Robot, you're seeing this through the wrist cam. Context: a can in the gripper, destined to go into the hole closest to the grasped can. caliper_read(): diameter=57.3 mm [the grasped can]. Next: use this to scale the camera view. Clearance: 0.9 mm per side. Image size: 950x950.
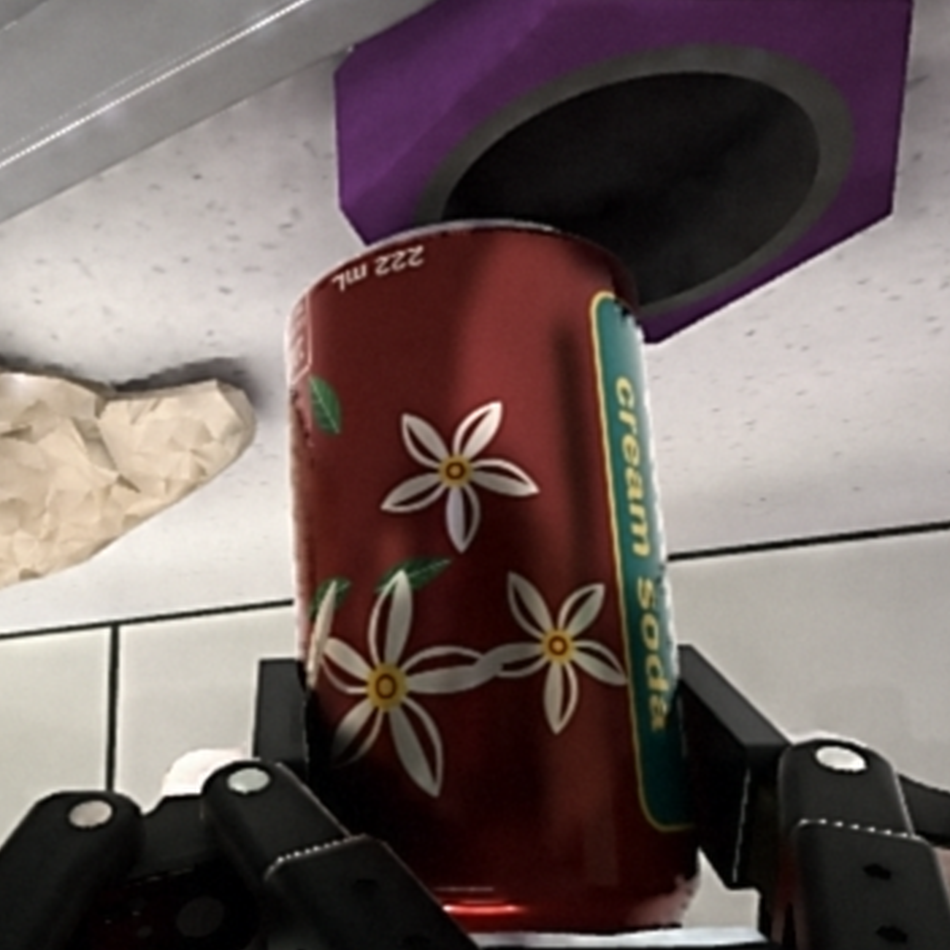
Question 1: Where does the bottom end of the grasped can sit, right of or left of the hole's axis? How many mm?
Left, 27.7 mm

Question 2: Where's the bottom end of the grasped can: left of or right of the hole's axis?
Left

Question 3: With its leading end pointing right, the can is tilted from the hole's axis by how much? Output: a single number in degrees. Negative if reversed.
1

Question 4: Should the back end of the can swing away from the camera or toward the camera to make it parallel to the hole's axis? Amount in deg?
Toward, 6 degrees
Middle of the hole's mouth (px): (618, 214)
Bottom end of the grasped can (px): (453, 295)
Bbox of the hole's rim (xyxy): [439, 71, 819, 316]
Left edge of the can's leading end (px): (315, 319)
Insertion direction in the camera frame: [-0.01, -0.95, 0.30]
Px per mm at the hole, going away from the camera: 3.8
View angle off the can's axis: 63 degrees
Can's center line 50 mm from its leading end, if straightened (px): (476, 575)
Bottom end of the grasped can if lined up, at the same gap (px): (626, 270)
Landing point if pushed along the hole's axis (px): (449, 241)
